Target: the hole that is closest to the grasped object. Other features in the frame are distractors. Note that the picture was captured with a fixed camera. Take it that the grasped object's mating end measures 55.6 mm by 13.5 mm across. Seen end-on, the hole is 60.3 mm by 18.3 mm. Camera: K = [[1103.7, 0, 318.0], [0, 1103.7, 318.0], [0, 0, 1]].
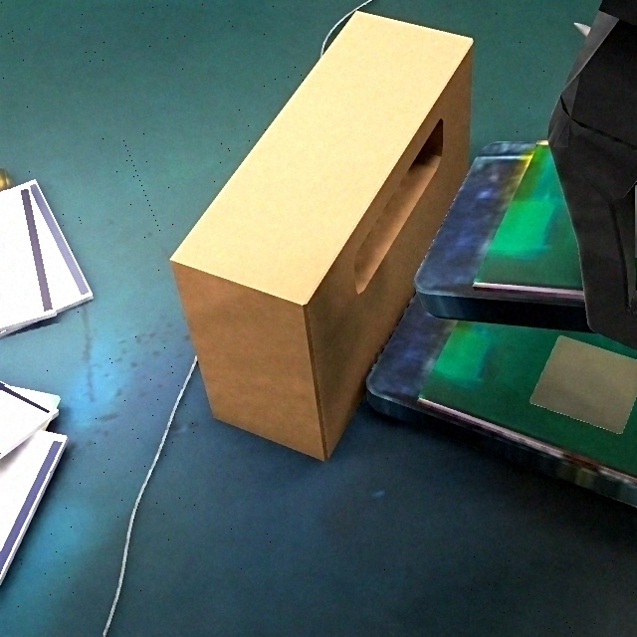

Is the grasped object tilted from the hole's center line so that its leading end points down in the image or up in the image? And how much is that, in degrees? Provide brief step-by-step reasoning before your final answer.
Leading end at (452, 226)
30 mm back along its center line: (562, 231)
If it were straight, that would be at (563, 260)
The difference has a component of 26.6 px up in the image
At about 4.07 px/mm, that's 26.6 / 4.07 = 6.5 mm
Its tail end leans asin(6.5 / 30) = 13° that way, so its leading end points down in the image
So: down, 13 degrees
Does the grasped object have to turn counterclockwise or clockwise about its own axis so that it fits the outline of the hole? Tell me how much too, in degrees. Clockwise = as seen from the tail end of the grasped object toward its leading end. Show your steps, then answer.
Across its leading end, its midline runs from (415, 300) to (486, 159)
Matched to the hole, that would run from (414, 298) to (487, 161)
So it's rolled about 2° counterclockwise
So: clockwise, 2 degrees
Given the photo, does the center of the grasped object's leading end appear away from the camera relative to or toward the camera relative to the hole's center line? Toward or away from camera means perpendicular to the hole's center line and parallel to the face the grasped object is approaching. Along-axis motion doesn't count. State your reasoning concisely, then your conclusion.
Leading end at (452, 226), hole at (401, 204)
Gap along the axis ≈ 20.7 mm
Pushed straight in, it lands at (380, 204)
Its miss has a component of 20.5 px toward the camera
Scale that way ≈ 1.12 px/mm
Offset = 20.5 / 1.12 = 18.3 mm
So: toward
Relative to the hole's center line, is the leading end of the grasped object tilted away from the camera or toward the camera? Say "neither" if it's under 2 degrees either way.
away
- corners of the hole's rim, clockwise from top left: (443, 113), (442, 159), (357, 301), (353, 257)
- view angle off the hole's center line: 73 degrees
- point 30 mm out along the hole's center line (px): (502, 235)
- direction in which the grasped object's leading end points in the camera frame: [-0.83, -0.09, 0.54]
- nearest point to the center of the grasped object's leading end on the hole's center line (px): (470, 225)
